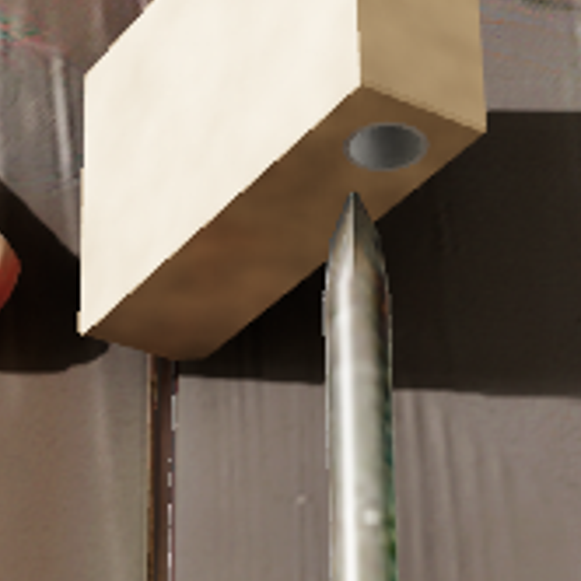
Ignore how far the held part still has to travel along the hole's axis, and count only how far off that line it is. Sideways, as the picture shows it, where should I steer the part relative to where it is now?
Further right
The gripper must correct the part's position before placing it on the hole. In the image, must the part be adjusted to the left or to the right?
To the right
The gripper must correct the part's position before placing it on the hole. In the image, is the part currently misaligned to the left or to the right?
To the left
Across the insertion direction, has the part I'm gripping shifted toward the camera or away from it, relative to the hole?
It has shifted toward the camera.
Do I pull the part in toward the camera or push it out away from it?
Push it out away from the camera, 1.7 mm.
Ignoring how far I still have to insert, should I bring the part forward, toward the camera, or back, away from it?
I should bring it back.
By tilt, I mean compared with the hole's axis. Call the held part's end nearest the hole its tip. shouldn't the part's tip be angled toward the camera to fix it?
no
